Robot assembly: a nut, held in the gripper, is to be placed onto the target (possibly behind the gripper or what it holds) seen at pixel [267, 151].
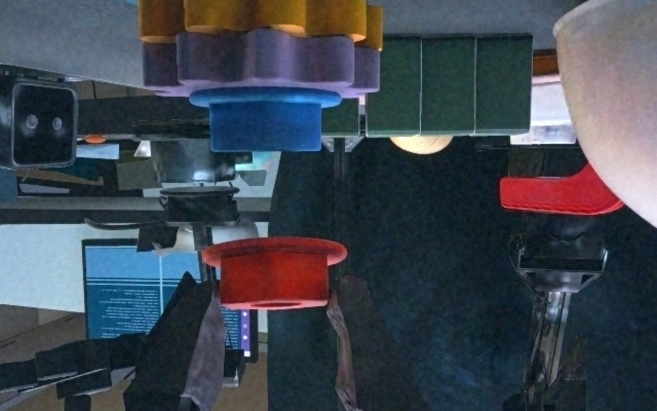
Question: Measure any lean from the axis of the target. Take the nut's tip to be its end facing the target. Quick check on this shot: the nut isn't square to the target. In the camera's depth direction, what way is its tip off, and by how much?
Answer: Away from the camera, 21°
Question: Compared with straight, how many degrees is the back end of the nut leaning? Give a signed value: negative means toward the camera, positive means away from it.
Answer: -21°
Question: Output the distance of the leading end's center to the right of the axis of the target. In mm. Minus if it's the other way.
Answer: 1
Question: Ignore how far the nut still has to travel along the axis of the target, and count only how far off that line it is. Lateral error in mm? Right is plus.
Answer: 1 mm
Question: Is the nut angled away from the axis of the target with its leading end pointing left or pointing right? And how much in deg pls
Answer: 0°
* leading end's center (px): (275, 250)
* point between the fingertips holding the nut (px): (275, 273)
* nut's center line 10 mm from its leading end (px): (276, 292)
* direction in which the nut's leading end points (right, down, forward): [-0.04, -0.96, 0.26]
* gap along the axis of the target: 24 mm
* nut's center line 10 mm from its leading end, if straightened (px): (276, 291)
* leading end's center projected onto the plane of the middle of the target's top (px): (273, 151)
